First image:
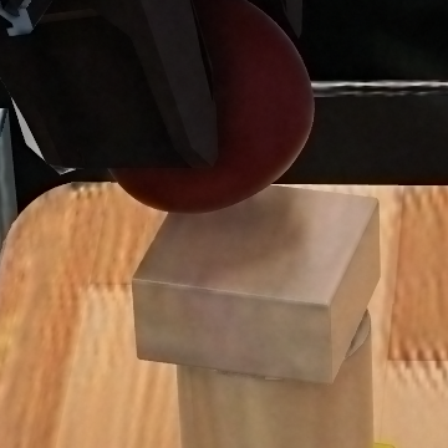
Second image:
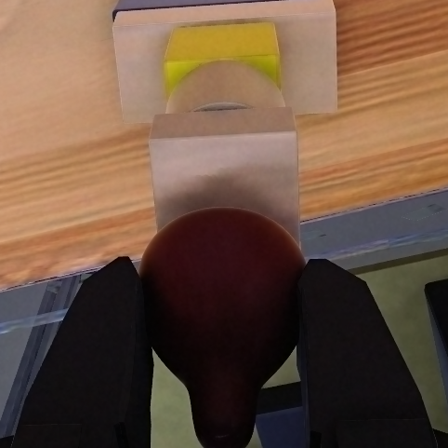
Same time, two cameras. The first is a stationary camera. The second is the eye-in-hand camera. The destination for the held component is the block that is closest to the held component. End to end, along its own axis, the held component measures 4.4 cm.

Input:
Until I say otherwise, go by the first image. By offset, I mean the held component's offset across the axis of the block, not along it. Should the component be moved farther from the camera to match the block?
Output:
No

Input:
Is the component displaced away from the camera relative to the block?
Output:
Yes

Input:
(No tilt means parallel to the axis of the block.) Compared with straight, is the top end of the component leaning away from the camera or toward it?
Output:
Away

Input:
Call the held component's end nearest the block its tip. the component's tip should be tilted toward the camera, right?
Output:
no

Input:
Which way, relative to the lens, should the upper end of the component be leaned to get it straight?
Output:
Toward the lens

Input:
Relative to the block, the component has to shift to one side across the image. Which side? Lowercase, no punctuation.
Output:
right

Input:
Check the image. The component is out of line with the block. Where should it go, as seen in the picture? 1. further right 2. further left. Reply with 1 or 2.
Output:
1

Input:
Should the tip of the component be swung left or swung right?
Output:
It should be swung left.

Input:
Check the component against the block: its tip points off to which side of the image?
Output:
Right

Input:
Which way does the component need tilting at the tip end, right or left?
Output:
Left
